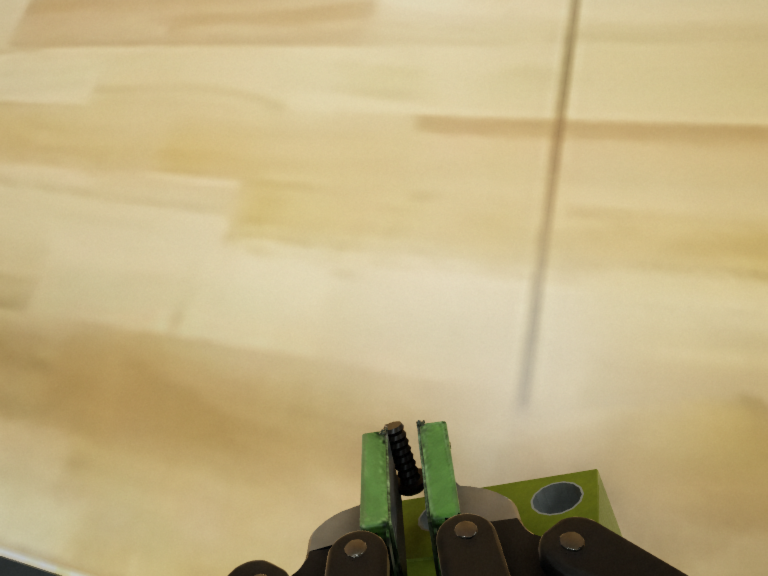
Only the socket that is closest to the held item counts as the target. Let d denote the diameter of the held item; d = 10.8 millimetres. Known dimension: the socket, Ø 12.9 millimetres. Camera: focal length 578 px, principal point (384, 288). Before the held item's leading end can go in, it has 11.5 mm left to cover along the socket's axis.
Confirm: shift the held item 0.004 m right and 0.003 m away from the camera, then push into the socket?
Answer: No. Tilt the held item's rear end 4° left, pivoting on its leading end. Then make that move, and push it straight in.

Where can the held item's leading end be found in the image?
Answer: (413, 490)

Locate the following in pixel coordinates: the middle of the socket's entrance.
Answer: (440, 514)

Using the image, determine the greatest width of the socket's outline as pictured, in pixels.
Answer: 45 px

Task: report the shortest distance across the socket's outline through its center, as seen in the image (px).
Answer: 25 px

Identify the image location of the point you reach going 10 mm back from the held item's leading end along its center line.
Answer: (402, 457)

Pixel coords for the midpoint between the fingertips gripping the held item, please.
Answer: (407, 460)

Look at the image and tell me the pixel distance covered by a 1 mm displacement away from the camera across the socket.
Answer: 2.0

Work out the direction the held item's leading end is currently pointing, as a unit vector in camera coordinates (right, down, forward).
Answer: [0.31, 0.94, 0.14]

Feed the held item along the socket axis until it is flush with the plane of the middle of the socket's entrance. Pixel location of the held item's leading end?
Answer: (429, 526)

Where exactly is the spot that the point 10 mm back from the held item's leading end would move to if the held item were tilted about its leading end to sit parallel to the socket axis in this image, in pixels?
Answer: (400, 458)

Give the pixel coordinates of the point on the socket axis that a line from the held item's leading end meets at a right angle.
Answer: (425, 479)
